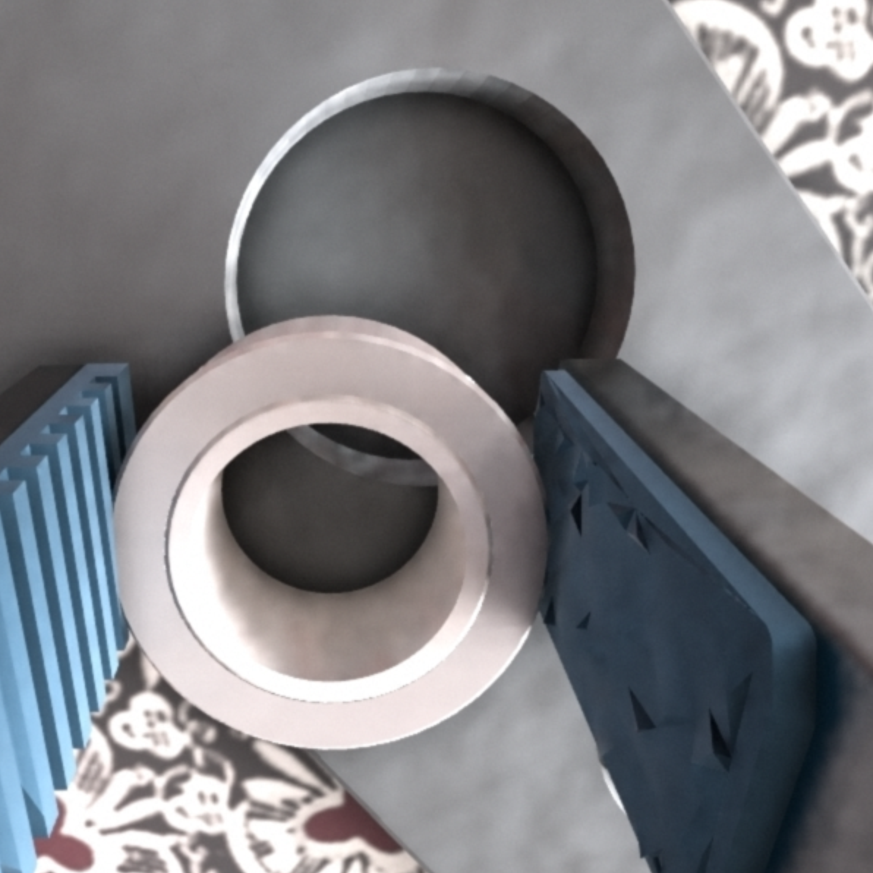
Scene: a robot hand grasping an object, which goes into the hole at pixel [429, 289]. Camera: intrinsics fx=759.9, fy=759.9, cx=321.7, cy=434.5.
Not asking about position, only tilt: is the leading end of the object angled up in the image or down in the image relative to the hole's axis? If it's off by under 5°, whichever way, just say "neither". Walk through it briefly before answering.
Leading end at (329, 493)
10 mm back along its center line: (328, 523)
If it were straight, that would be at (330, 523)
The difference has a component of 0.1 px up in the image
At about 9.51 px/mm, that's 0.1 / 9.51 = 0.0 mm
Its back end leans asin(0.0 / 10) = 0° that way
Answer: neither

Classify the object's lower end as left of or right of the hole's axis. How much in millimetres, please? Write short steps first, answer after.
Leading end at (329, 493), hole at (429, 289)
Gap along the axis ≈ 0.5 mm
Pushed straight in, it lands at (329, 491)
Its miss has a component of 96.6 px left
Scale that way ≈ 9.12 px/mm
Offset = 96.6 / 9.12 = 10.6 mm
Answer: Left, 10.6 mm

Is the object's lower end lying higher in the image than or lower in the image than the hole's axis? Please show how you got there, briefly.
Leading end at (329, 493), hole at (429, 289)
Gap along the axis ≈ 0.5 mm
Pushed straight in, it lands at (329, 491)
Its miss has a component of 201.5 px down in the image
Scale that way ≈ 8.99 px/mm
Offset = 201.5 / 8.99 = 22.4 mm
Answer: Lower

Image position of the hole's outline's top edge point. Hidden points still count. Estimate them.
(436, 67)

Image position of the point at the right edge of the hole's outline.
(634, 289)

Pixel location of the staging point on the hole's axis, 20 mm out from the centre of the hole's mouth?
(464, 301)

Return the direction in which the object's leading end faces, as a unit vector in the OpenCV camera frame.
[0.02, -0.23, 0.97]
